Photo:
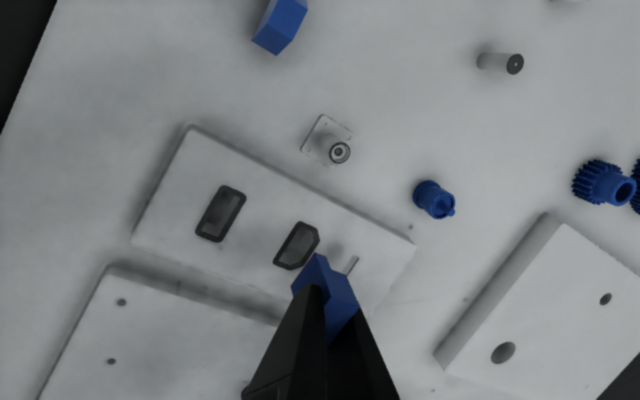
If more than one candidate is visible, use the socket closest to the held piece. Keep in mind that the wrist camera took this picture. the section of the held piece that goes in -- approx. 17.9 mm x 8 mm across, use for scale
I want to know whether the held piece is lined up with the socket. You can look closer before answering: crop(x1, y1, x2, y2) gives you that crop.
crop(180, 200, 360, 380)
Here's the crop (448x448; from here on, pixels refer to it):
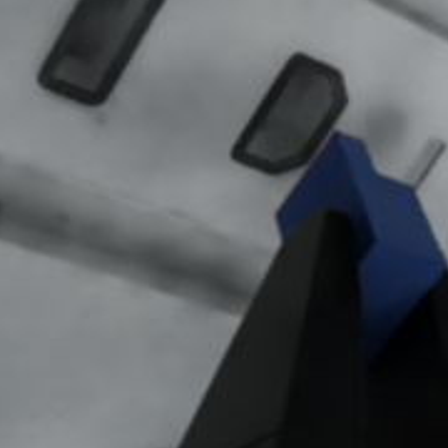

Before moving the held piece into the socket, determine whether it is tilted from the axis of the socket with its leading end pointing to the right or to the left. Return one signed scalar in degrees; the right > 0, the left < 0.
4

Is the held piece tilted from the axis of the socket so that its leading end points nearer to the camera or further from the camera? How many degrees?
5 degrees nearer

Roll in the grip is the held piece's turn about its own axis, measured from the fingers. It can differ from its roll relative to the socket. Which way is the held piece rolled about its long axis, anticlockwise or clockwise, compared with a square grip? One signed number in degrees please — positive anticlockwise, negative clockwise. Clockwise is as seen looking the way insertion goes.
0

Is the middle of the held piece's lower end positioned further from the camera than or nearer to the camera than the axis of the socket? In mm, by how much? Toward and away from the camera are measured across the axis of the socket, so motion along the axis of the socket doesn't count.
0.2 mm further

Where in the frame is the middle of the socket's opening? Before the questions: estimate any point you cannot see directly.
[294, 119]

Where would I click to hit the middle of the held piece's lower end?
[324, 179]

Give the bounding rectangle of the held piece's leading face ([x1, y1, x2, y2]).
[275, 129, 366, 221]

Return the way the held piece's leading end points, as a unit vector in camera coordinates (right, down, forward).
[-0.24, -0.48, 0.85]

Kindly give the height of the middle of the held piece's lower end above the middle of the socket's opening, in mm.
19.3

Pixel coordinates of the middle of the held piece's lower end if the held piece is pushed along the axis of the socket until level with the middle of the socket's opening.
[297, 118]
